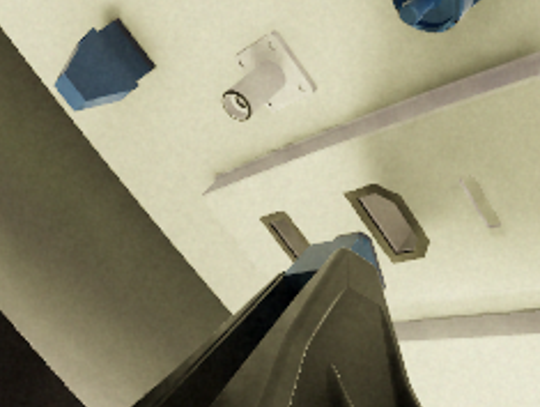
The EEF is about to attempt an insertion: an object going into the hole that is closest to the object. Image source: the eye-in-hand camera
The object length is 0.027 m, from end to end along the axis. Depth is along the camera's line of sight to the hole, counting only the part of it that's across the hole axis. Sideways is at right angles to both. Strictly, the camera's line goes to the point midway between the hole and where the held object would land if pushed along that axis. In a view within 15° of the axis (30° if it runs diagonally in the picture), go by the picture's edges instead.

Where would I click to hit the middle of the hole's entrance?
[390, 224]
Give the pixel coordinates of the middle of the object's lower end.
[363, 265]
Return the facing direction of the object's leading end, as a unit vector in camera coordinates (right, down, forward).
[0.33, -0.40, 0.85]
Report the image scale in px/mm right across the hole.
4.1
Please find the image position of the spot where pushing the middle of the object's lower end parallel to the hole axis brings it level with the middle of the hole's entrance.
[391, 224]
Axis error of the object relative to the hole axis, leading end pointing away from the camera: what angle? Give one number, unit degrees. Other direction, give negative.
+25
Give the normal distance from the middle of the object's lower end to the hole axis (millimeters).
0.3
